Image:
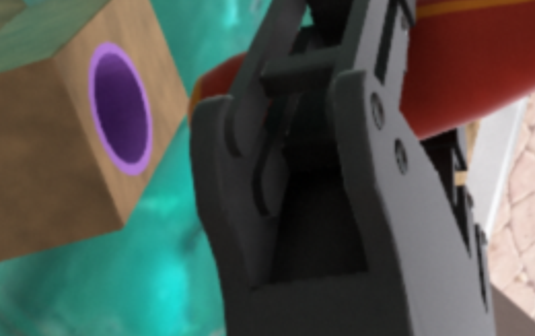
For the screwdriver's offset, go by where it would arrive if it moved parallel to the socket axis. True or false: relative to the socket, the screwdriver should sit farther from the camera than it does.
True

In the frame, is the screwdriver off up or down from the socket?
down

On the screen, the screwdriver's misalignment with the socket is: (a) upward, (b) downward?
(b) downward

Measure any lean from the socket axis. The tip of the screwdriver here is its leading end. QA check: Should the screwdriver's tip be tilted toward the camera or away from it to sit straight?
The tip should be tilted 1.5° away from the camera.

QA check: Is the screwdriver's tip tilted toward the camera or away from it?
The tip is tilted 1.5° toward the camera.

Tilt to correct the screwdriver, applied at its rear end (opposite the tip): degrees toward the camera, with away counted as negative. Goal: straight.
1.5°
